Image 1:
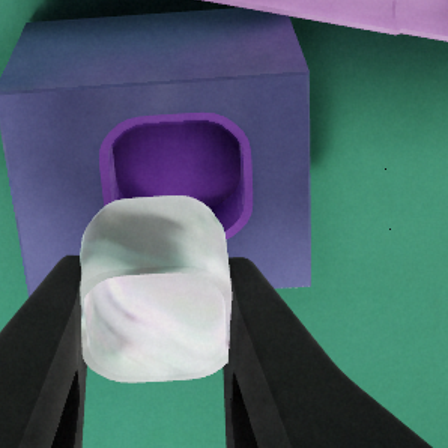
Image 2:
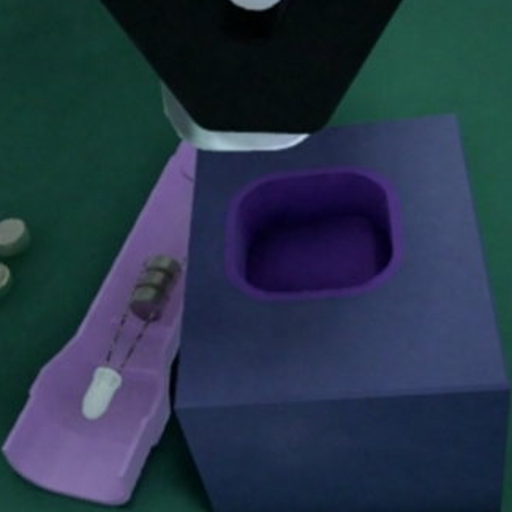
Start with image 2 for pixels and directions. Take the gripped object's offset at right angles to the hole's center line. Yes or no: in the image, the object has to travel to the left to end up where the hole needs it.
No
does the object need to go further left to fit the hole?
no
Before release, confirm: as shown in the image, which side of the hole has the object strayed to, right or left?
Left
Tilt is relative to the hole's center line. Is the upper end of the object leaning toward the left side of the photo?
No
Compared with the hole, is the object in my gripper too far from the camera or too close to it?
It's too close to the camera.
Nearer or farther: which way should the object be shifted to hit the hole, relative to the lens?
Farther
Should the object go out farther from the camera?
Yes
